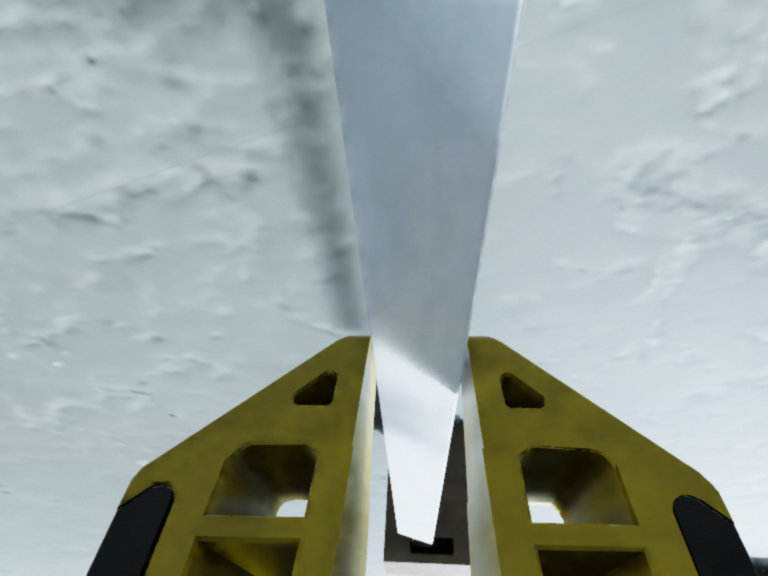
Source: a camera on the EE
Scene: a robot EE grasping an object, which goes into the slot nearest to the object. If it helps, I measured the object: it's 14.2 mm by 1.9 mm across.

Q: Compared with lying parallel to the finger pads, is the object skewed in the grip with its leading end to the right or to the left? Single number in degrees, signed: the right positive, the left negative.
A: -1
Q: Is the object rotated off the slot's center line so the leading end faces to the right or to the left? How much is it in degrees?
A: left, 1°
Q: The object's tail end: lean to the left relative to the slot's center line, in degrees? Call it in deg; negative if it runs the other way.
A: -1
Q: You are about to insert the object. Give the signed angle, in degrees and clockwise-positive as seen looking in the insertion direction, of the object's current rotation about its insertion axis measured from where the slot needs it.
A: +15°
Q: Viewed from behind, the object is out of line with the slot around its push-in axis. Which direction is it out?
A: Clockwise
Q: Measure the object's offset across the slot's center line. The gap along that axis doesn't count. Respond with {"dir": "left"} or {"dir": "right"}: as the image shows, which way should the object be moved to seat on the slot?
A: {"dir": "right"}
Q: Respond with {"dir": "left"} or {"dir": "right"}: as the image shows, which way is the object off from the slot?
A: {"dir": "left"}
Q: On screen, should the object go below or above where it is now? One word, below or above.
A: above
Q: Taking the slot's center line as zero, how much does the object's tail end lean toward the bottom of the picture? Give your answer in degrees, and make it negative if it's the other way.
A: 7
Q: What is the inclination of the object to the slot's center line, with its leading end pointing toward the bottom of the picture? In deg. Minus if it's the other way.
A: -7
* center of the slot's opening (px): x=431, y=545
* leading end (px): x=415, y=536
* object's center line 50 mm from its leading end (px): x=415, y=511
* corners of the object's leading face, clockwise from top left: x=398, y=528, x=433, y=539, x=432, y=544, x=397, y=533
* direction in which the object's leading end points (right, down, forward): [0.04, 0.49, 0.87]
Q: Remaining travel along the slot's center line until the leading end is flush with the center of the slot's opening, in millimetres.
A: Unclear when looking along the axis: about 16 to 48 mm. A look from the side would help.
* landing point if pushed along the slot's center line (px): x=417, y=560
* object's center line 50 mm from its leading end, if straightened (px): x=411, y=493
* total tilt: 7°
